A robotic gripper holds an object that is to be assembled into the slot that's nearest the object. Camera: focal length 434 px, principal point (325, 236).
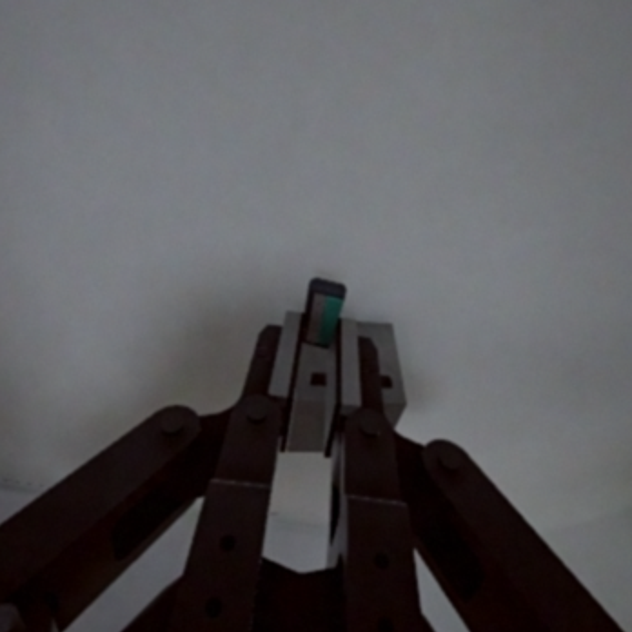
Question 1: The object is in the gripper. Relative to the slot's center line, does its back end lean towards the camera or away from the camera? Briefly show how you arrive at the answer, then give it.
If it were straight, the object would be seen about 35° from end-on
It's seen about 24° from end-on
Its back end leans 35 - 24 = 11° towards the camera, so its leading end points away from the camera
Answer: Towards
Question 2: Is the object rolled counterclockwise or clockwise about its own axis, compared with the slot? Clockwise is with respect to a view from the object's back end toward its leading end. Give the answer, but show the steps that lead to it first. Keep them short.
Across its leading end, its midline runs from (300, 336) to (330, 344)
Matched to the slot, that would run from (300, 339) to (331, 340)
So it's rolled about 13° clockwise
Answer: Clockwise
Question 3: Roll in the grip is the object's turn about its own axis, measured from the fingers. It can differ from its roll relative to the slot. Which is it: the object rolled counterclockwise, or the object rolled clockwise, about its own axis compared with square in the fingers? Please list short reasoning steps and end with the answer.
Across its leading end, its midline runs from (300, 336) to (330, 344)
Square in the fingers, that would run from (300, 338) to (331, 342)
So it's rolled about 7° clockwise
Answer: Clockwise
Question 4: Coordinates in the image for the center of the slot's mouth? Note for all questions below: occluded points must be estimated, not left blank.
(323, 379)
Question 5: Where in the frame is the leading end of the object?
(315, 340)
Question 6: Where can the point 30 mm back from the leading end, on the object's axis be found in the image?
(324, 300)
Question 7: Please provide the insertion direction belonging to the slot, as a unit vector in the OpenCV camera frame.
[-0.12, 0.74, 0.66]
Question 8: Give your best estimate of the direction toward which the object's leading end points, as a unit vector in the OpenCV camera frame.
[-0.11, 0.60, 0.79]
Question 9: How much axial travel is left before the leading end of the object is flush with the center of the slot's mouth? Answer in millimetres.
25.7 mm
